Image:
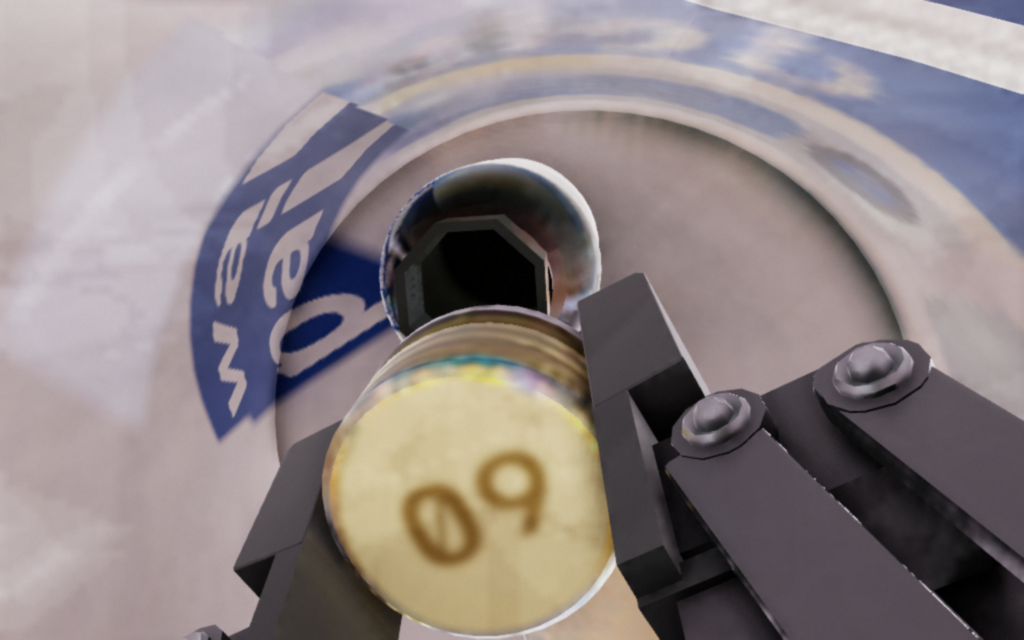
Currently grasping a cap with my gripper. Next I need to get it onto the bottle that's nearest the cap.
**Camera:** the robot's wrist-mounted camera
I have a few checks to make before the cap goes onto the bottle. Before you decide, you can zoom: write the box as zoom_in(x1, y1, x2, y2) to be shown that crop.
zoom_in(260, 120, 740, 600)
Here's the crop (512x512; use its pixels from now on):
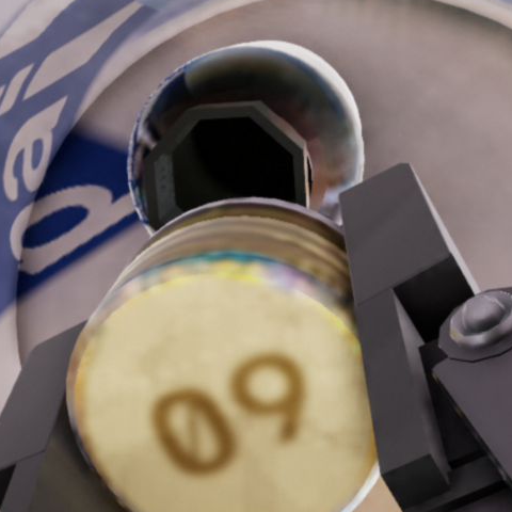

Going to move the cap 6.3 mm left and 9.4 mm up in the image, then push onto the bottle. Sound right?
Not yet. Swing the cap's back end 7° up in the image, pivoting on its leading end. Then make that move, and guide it straight on.

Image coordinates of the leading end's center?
[253, 328]

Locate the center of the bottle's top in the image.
[225, 188]

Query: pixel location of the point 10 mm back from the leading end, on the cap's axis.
[240, 373]

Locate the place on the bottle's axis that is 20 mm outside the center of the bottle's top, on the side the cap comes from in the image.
[204, 214]

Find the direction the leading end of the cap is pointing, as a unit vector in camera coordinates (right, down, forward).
[0.09, -0.28, 0.95]

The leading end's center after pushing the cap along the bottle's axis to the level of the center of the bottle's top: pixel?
[273, 258]
